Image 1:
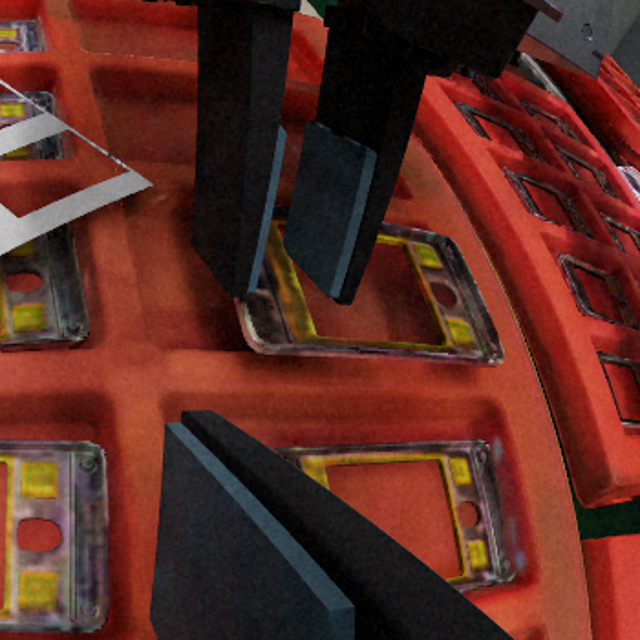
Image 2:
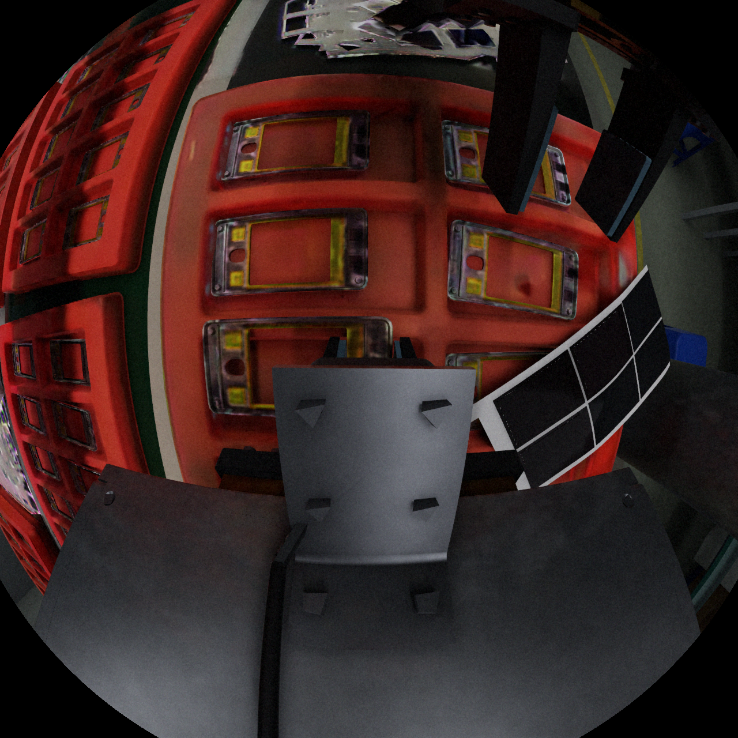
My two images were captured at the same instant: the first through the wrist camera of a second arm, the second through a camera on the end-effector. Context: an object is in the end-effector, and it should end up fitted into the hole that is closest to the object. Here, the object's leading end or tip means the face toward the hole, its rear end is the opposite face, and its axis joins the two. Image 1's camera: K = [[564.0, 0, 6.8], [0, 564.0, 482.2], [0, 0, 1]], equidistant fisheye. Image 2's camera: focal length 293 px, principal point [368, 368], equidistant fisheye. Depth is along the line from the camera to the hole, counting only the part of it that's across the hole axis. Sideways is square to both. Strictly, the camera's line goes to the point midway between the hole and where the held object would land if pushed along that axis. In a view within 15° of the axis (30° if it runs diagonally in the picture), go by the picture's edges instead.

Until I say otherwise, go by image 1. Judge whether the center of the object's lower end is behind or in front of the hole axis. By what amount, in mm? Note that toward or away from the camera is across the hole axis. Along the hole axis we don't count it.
10.2 mm in front
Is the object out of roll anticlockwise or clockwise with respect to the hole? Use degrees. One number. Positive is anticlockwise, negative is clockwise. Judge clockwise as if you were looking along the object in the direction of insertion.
0.1
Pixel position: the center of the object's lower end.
[369, 288]
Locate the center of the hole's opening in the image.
[323, 268]
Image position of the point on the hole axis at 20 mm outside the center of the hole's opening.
[350, 229]
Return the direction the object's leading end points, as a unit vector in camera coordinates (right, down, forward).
[0.01, 0.29, 0.96]
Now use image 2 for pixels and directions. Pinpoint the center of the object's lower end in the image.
[292, 367]
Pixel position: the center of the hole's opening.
[305, 394]
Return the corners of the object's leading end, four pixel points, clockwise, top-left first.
[206, 320], [392, 316], [390, 416], [213, 410]
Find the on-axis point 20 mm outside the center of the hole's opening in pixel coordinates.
[297, 405]
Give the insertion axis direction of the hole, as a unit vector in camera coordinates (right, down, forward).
[-0.01, -0.18, 0.98]
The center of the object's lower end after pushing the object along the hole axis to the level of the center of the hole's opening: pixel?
[299, 362]
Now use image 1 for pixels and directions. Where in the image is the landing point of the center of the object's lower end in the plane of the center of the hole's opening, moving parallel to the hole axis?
[346, 315]
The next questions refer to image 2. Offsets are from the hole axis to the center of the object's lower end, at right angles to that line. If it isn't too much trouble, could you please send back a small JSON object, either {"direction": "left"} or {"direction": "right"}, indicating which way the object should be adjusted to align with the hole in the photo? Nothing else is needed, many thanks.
{"direction": "right"}
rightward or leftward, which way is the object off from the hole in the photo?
leftward
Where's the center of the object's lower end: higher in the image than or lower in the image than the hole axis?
Higher
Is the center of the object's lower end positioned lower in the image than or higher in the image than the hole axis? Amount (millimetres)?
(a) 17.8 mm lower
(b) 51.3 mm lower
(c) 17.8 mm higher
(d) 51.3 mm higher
c
